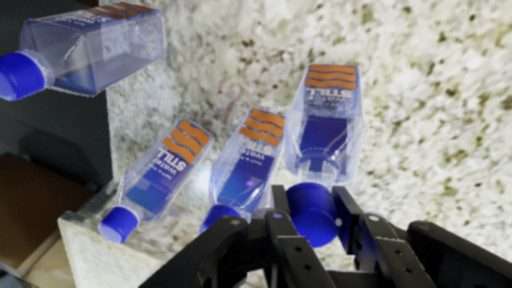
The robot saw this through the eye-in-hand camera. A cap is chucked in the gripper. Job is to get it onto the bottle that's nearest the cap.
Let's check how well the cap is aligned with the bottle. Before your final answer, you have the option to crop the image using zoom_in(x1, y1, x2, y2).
zoom_in(240, 140, 350, 250)
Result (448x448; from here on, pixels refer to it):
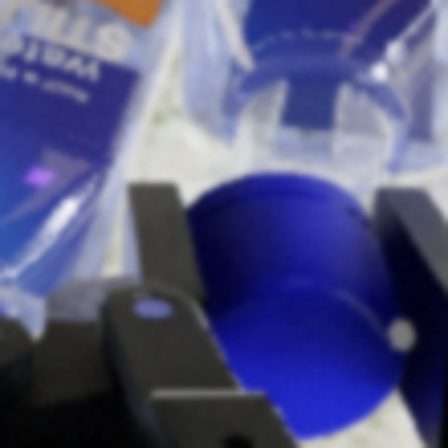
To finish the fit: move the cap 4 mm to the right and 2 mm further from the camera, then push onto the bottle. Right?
No. Tilt the cap's back end 14.8° to the left and 2.9° further from the camera, pivoting on its leading end. Then make that move, and guide it straight on.
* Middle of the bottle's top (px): (302, 214)
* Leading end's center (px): (269, 255)
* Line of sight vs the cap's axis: 43.5°
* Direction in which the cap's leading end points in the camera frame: [0.02, -0.52, 0.86]
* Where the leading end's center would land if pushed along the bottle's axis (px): (280, 198)
